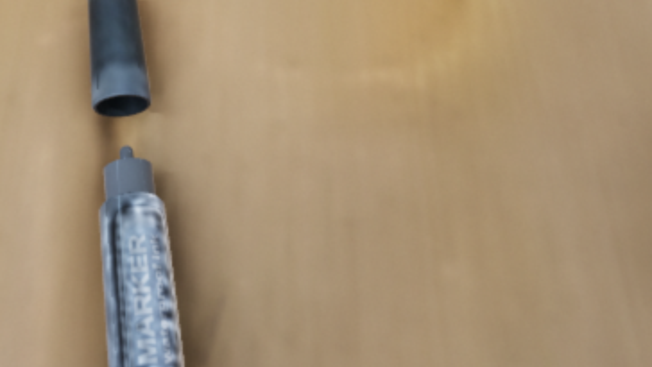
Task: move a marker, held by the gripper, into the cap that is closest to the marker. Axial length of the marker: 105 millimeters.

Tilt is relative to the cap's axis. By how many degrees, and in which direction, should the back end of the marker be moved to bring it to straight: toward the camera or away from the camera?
6°, away from the camera
